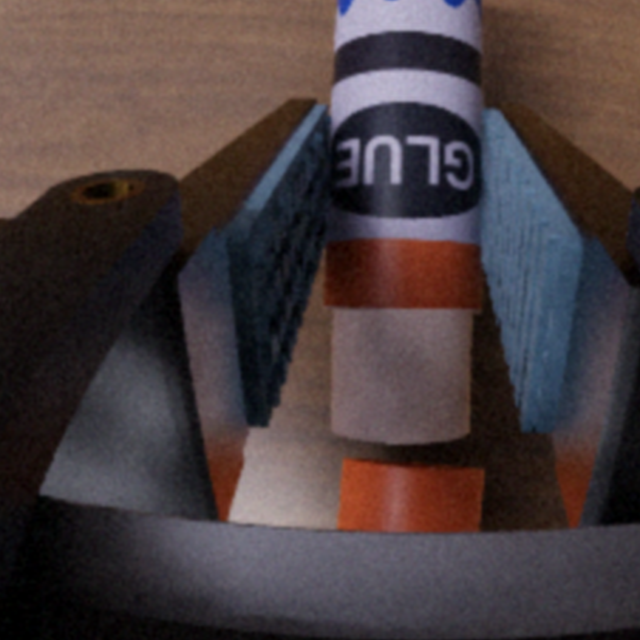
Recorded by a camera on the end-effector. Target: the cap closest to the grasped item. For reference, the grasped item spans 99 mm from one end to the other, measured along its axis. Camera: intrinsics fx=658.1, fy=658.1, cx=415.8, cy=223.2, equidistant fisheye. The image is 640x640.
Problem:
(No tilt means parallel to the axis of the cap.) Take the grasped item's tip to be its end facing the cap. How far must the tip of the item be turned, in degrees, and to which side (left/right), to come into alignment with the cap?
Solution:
4.0 degrees, left

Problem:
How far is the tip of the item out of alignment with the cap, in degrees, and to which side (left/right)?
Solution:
4.0 degrees, right

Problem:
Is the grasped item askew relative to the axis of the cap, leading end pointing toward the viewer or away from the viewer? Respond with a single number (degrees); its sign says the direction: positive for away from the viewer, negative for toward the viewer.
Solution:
11.5

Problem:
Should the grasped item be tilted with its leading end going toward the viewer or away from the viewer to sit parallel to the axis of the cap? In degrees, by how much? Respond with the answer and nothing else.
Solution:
Toward, 11.5 degrees

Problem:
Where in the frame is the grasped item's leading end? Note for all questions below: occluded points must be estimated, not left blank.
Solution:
(400, 430)

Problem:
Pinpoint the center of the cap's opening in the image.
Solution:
(413, 464)

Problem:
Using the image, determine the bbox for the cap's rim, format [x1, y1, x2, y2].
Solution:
[351, 458, 476, 470]

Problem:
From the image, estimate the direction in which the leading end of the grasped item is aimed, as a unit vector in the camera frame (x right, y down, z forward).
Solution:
[-0.02, 0.99, -0.13]

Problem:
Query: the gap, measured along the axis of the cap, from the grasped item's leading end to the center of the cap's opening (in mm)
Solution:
6.0 mm

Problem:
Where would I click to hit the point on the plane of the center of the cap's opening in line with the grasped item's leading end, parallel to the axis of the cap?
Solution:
(396, 465)
